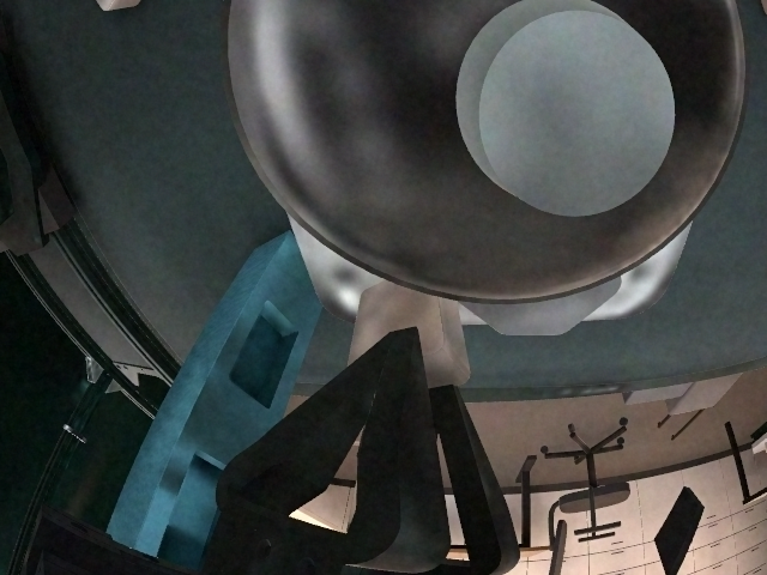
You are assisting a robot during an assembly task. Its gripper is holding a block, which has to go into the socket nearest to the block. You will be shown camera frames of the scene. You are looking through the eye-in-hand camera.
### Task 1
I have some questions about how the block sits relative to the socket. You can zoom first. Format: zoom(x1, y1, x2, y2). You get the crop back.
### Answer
zoom(160, 180, 510, 530)
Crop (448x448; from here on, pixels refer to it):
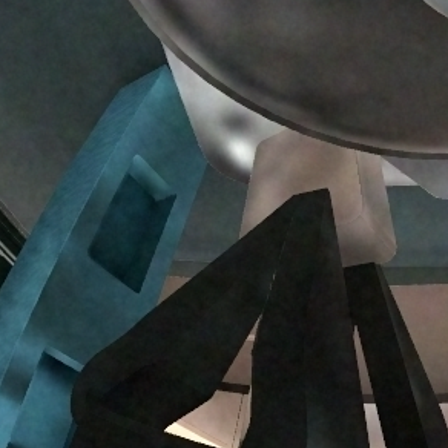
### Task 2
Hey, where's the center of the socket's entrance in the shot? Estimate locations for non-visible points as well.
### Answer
(136, 221)
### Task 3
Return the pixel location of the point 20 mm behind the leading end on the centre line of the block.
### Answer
(323, 190)
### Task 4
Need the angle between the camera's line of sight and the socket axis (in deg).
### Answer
42.5 degrees
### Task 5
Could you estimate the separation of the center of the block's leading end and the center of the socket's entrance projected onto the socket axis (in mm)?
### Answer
44.6 mm
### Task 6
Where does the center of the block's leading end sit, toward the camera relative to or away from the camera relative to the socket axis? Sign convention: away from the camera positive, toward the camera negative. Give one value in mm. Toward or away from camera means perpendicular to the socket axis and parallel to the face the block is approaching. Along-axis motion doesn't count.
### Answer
12.4
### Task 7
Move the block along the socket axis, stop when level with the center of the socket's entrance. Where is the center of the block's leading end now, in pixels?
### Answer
(165, 233)
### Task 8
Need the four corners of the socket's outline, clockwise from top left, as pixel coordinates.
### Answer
(136, 152), (177, 194), (138, 295), (85, 254)
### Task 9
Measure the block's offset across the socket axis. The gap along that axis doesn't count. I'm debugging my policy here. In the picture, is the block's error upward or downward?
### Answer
Downward
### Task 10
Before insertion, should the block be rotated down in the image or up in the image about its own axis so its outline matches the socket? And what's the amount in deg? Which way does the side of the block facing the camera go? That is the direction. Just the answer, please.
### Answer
up, 2.4 degrees
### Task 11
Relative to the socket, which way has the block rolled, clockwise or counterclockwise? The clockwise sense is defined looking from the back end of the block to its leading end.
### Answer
counterclockwise
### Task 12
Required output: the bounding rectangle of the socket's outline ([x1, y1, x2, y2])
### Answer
[85, 152, 177, 295]
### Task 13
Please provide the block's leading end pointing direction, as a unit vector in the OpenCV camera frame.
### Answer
[-0.83, 0.34, 0.43]
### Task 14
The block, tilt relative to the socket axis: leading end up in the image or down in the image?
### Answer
down
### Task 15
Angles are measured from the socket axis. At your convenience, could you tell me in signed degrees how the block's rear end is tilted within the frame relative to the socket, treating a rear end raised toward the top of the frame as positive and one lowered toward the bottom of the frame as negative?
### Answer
+3.6°
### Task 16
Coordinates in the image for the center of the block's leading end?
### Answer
(266, 209)
